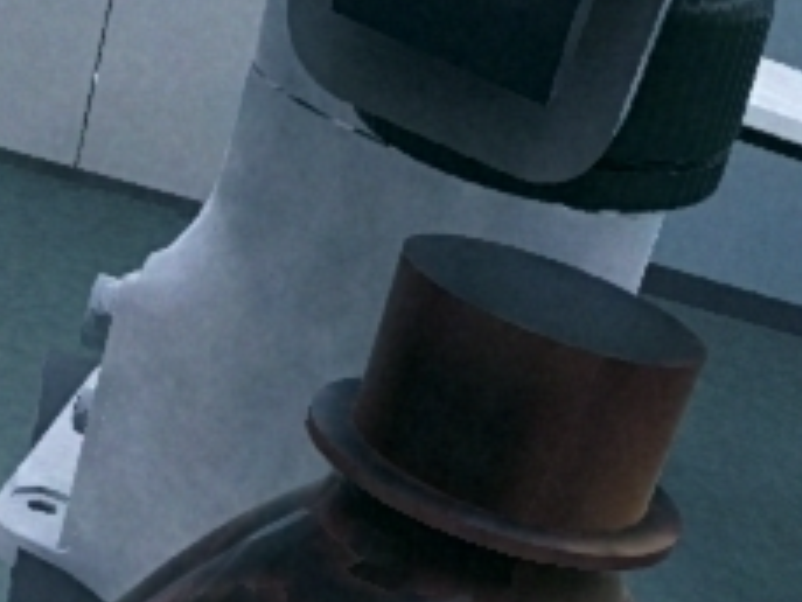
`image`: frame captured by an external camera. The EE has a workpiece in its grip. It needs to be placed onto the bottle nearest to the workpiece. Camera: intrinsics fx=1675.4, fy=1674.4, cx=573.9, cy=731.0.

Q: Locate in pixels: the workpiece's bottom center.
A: x=538, y=138

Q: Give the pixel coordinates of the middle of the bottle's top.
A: x=557, y=297

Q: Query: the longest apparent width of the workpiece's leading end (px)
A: 378 px

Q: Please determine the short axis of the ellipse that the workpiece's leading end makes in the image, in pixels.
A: 116 px

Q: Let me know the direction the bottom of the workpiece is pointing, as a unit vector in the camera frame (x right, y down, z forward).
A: [-0.22, 0.79, 0.58]

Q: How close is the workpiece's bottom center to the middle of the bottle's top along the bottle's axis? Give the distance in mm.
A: 10 mm

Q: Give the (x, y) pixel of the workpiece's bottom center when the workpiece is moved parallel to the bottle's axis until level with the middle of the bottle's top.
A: x=494, y=268

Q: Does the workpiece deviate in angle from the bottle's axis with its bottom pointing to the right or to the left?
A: Right

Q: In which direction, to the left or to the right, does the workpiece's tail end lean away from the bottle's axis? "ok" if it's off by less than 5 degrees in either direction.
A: Left

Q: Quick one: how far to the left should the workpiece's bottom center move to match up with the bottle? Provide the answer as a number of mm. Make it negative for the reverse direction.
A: -5

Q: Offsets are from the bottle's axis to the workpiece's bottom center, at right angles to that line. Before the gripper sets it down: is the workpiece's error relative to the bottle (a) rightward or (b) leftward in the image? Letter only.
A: b

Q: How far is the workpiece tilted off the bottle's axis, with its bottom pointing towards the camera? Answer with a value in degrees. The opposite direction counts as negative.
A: -8

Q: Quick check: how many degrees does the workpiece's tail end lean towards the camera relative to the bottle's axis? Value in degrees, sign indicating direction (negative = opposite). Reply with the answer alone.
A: 8
